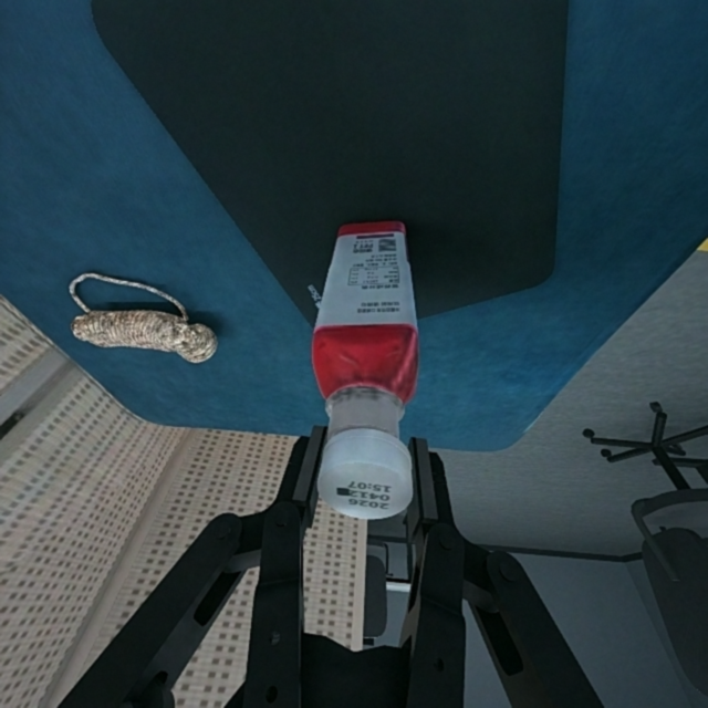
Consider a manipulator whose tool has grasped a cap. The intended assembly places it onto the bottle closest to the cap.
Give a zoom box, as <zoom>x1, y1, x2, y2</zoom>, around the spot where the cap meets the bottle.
<zoom>300, 370, 450, 520</zoom>
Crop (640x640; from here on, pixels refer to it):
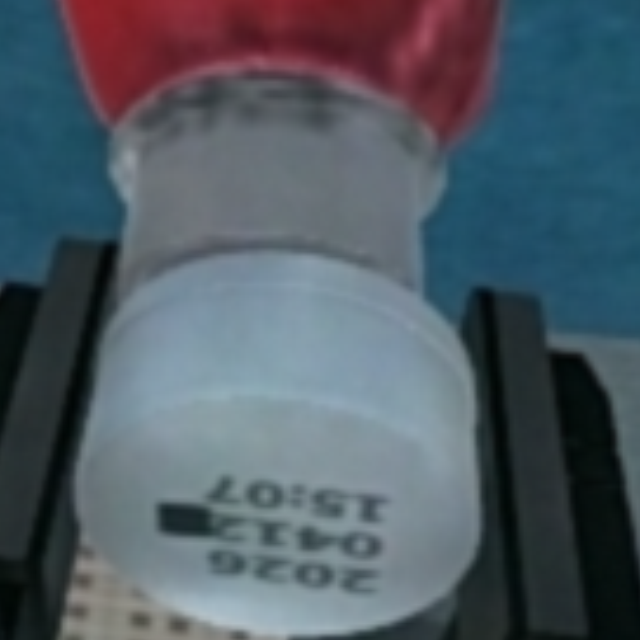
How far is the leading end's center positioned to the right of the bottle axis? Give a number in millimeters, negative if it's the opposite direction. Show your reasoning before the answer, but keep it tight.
Leading end at [283, 381], bottle at [268, 310]
Gap along the axis ≈ 6.8 mm
Pushed straight on, it lands at [286, 321]
Its miss has a component of 18.8 px right
Scale that way ≈ 9.04 px/mm
Offset = 18.8 / 9.04 = 2.1 mm
=> 2.1
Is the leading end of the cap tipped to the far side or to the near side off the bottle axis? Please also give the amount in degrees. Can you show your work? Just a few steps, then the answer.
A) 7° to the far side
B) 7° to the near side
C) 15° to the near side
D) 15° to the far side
If it were straight, the cap would be seen about 68° from end-on
It's seen about 53° from end-on
Its back end leans 68 - 53 = 15° to the near side, so its leading end points to the far side
=> D
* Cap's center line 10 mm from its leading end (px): [277, 465]
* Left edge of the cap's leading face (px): [99, 364]
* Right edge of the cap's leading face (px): [472, 399]
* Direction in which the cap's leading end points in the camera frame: [0.10, -0.53, 0.84]
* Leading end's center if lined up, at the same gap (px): [264, 370]
